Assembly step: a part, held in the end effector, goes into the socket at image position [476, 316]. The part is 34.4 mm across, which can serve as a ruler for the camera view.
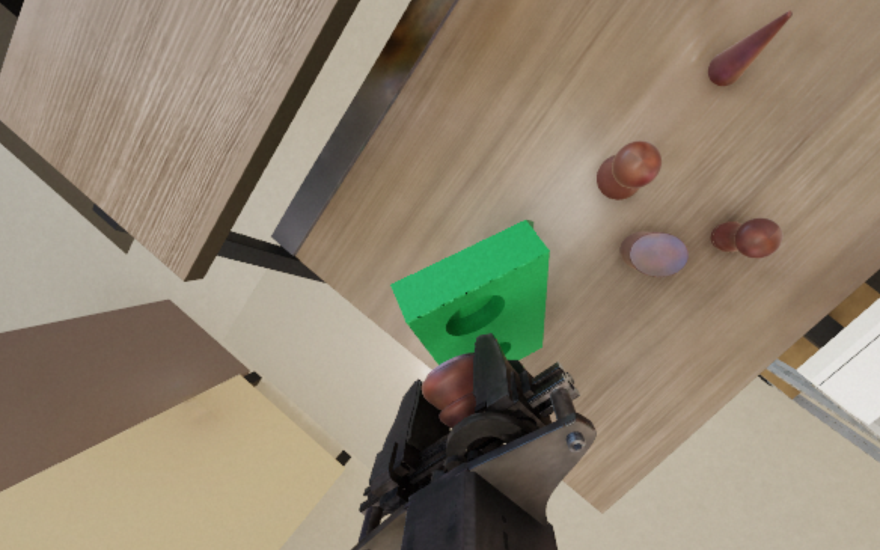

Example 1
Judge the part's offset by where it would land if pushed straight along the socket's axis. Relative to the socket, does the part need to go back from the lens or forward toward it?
Back from the lens, 12.3 mm.
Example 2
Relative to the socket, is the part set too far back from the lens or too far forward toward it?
Too far forward toward the lens, 12.3 mm.
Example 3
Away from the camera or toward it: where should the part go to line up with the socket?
Away from it
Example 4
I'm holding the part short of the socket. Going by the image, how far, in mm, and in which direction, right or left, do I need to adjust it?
22.8 mm, right
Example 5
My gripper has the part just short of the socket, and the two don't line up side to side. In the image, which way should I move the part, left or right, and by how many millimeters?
Right, 22.8 mm
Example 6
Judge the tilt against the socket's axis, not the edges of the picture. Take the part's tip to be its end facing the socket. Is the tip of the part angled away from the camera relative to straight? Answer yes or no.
no
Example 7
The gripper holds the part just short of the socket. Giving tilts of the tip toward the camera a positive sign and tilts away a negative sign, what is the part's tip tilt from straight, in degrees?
+4°
